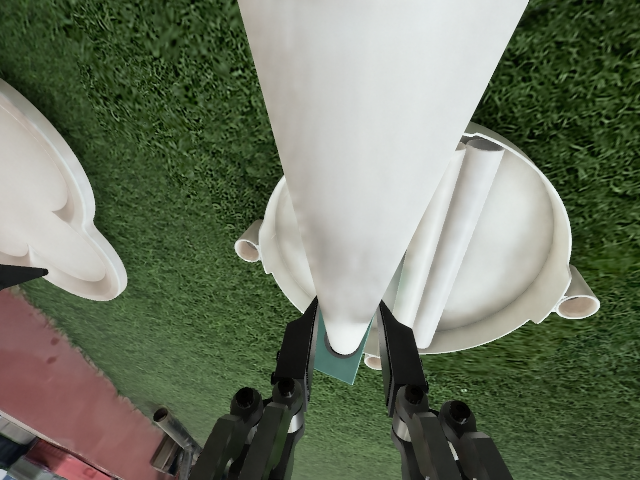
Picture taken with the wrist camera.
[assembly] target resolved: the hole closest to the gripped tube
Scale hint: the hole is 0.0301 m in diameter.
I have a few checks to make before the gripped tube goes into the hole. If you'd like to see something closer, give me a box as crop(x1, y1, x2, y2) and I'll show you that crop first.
crop(310, 300, 410, 400)
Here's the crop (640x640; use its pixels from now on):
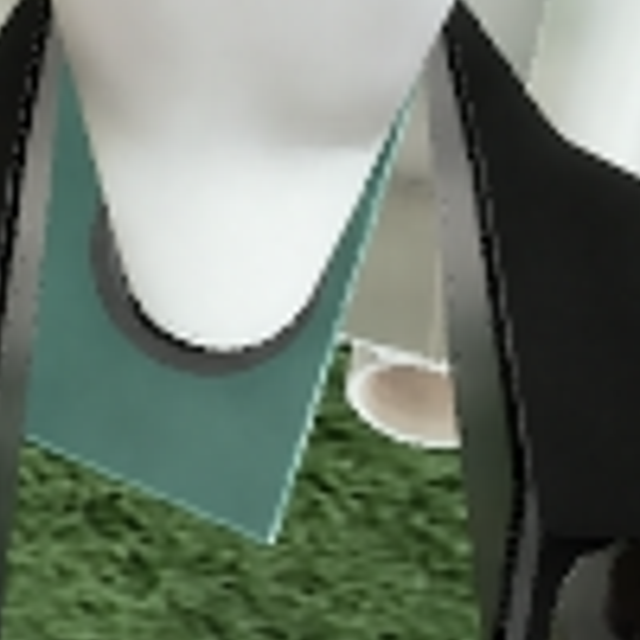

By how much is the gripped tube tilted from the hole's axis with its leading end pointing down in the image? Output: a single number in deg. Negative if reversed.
0

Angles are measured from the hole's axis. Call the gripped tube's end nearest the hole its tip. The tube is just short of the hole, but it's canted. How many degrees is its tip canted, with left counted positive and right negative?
+3°

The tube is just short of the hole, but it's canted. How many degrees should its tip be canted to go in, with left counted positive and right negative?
-3°
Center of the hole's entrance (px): [208, 247]
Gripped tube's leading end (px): [220, 241]
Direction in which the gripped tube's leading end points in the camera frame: [0.06, 0.44, 0.90]

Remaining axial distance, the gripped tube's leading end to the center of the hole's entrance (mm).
Can't tell exactly when looking along the axis: about 0 to 29 mm. A side view would help.
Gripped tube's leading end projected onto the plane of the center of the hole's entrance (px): [222, 248]
